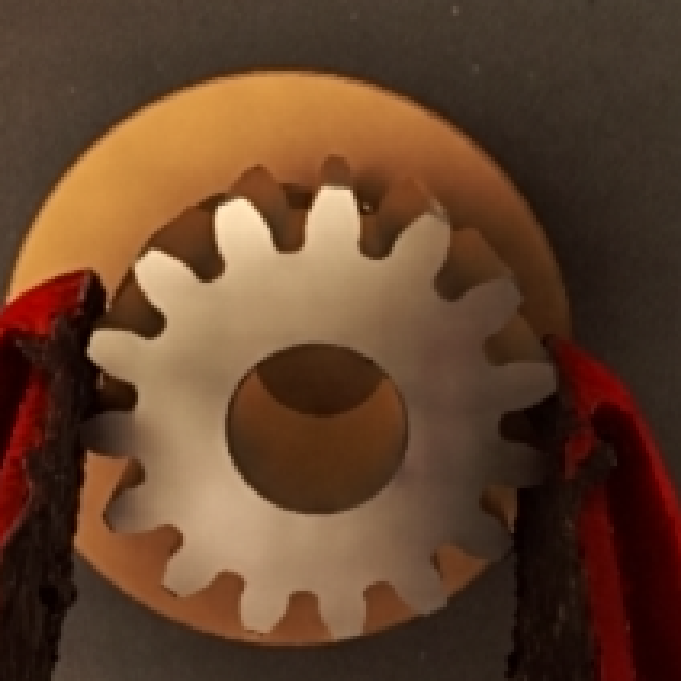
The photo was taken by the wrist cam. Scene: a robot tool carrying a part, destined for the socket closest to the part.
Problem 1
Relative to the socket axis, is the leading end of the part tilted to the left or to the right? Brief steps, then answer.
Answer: Leading end at [321, 350]
20 mm back along its center line: [318, 410]
If it were straight, that would be at [299, 369]
The difference has a component of 17.9 px to the right
At about 11.09 px/mm, that's 17.9 / 11.09 = 1.6 mm
Its tail end leans asin(1.6 / 20) = 5° that way, so its leading end points to the left
Final answer: left
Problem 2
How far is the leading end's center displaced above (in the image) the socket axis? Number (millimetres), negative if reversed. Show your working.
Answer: Leading end at [321, 350], socket at [276, 366]
Gap along the axis ≈ 9.8 mm
Pushed straight in, it lands at [329, 343]
Its miss has a component of 23.6 px toward the top of the picture
Scale that way ≈ 8.4 px/mm
Offset = 23.6 / 8.4 = 2.8 mm
Final answer: 2.8
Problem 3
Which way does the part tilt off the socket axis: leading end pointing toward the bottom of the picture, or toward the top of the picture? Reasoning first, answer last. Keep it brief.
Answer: Leading end at [321, 350]
20 mm back along its center line: [318, 410]
If it were straight, that would be at [299, 369]
The difference has a component of 41.8 px toward the bottom of the picture
At about 11.07 px/mm, that's 41.8 / 11.07 = 3.8 mm
Its tail end leans asin(3.8 / 20) = 11° that way, so its leading end points toward the top of the picture
Final answer: up
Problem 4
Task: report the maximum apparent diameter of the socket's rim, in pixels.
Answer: 360 px
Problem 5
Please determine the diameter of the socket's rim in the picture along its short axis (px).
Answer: 352 px
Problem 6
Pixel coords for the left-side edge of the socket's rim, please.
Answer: [101, 364]
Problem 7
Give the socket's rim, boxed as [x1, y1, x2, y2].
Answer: [101, 185, 457, 542]
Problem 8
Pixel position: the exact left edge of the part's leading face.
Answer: [129, 353]
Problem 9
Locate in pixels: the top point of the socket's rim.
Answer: [275, 182]
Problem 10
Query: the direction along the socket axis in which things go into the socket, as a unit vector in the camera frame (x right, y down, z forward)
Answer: [0.08, -0.10, 0.99]
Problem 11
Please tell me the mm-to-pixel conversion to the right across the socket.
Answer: 8.3
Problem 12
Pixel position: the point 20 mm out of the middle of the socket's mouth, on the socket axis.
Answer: [248, 386]
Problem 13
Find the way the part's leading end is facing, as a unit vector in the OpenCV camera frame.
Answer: [0.00, -0.29, 0.96]
